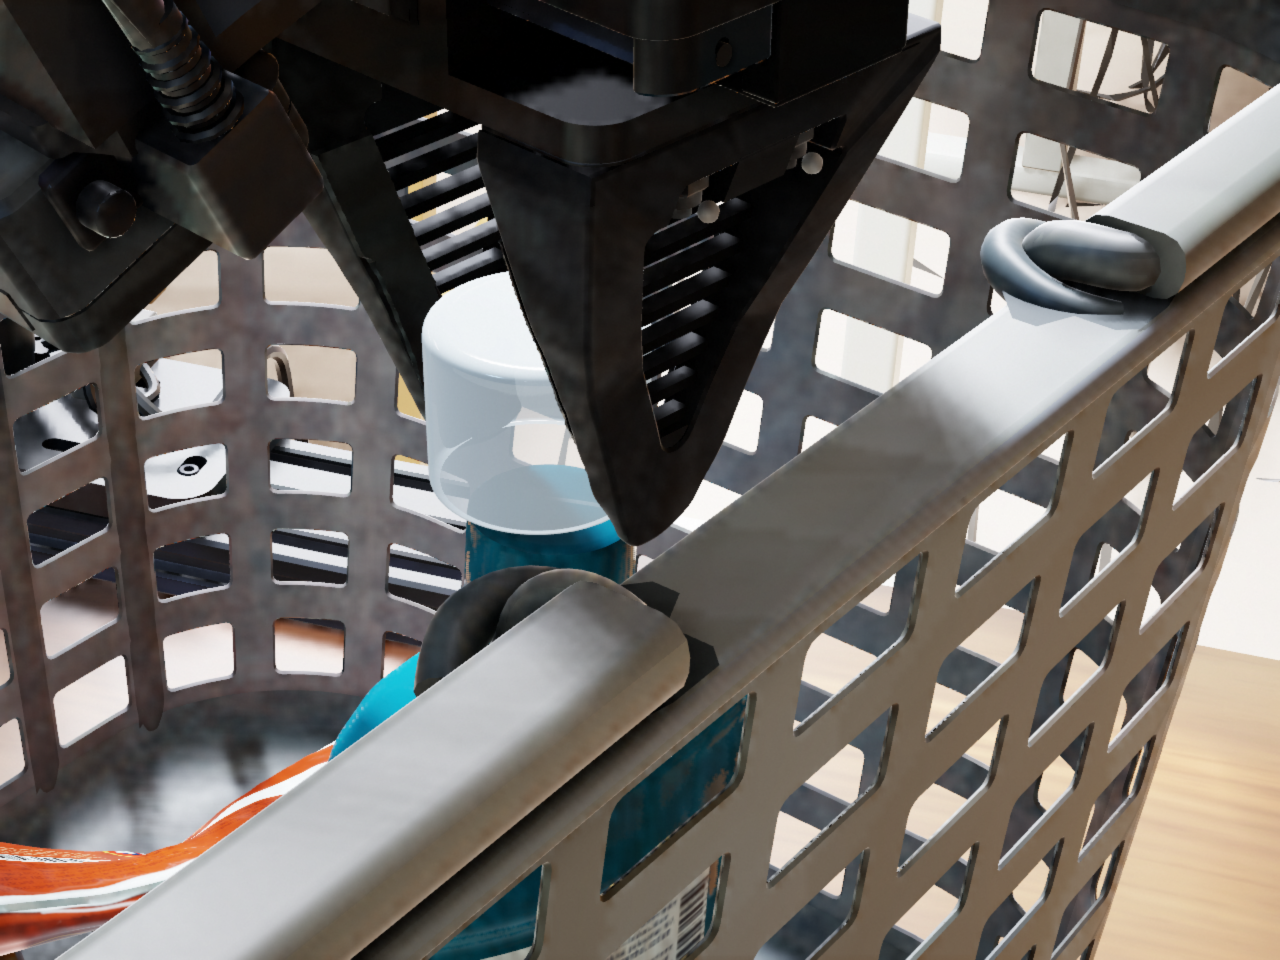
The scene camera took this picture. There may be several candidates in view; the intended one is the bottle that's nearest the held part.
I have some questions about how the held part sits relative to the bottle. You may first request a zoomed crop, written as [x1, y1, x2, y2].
[350, 270, 680, 600]
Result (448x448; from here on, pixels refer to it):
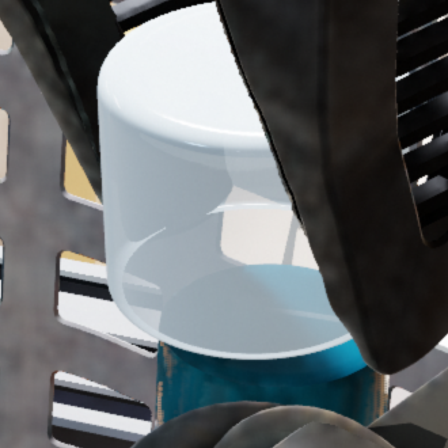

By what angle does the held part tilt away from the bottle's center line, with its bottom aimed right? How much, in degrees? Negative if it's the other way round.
2.3

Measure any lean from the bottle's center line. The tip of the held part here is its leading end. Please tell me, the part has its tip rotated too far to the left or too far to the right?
Too far to the right.

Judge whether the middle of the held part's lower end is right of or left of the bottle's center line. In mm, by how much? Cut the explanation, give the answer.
2.3 mm left

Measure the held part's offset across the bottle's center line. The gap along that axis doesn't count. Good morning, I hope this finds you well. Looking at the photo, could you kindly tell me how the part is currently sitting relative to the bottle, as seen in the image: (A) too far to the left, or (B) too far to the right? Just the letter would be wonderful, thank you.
A

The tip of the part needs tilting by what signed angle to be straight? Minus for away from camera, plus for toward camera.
+1.8°

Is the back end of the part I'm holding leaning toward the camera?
Yes.

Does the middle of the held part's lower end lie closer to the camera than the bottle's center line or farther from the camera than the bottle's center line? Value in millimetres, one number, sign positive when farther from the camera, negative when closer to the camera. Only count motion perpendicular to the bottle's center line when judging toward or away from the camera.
-0.4
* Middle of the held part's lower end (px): x=256, y=279
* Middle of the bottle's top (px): x=275, y=316
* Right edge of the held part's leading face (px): x=405, y=279
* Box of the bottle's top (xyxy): [159, 257, 390, 378]
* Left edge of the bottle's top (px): x=159, y=312
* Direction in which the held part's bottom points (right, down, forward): [-0.01, 0.84, 0.54]
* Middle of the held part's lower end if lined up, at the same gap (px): x=276, y=278
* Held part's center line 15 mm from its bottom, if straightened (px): x=260, y=160
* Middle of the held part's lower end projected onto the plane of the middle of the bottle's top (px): x=254, y=317
